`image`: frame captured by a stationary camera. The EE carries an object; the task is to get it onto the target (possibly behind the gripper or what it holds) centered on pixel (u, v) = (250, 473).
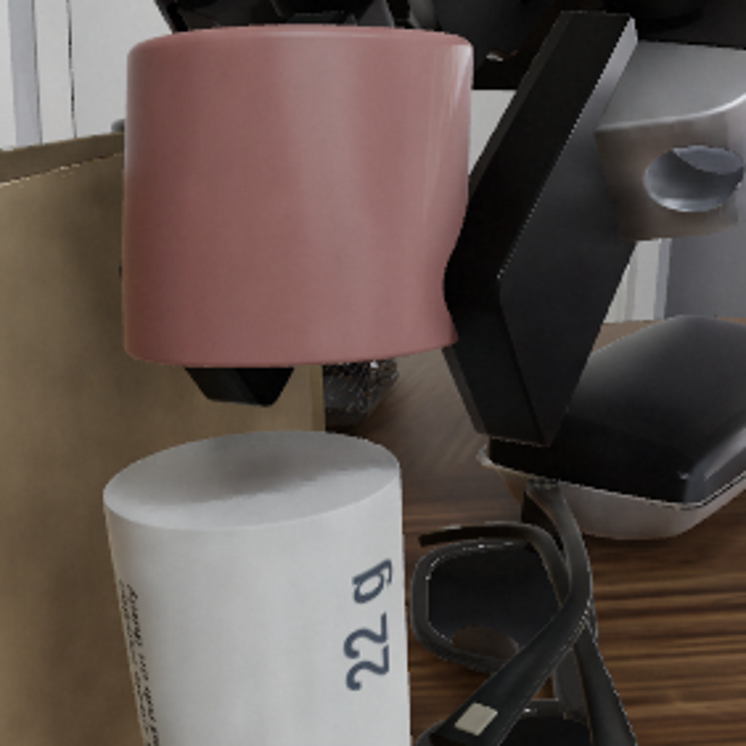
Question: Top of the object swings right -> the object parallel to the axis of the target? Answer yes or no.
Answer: no
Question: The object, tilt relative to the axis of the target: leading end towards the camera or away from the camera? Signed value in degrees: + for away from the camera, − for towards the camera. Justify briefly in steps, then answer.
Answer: If it were straight, the object would be seen about 78° from end-on
It's seen about 81° from end-on
Its top leans 81 - 78 = 3° away from the camera, so its leading end points towards the camera
Answer: -3
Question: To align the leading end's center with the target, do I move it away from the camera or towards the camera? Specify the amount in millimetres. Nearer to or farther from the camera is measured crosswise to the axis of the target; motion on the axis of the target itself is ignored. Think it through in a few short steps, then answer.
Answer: Leading end at (294, 337), target at (250, 473)
Gap along the axis ≈ 13.3 mm
Pushed straight on, it lands at (304, 489)
Its miss has a component of 20.9 px towards the camera
Scale that way ≈ 3.63 px/mm
Offset = 20.9 / 3.63 = 5.8 mm
Answer: 5.8 mm away
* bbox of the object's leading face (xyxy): [125, 314, 464, 369]
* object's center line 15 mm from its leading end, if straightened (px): (284, 156)
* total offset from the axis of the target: 7.4 mm
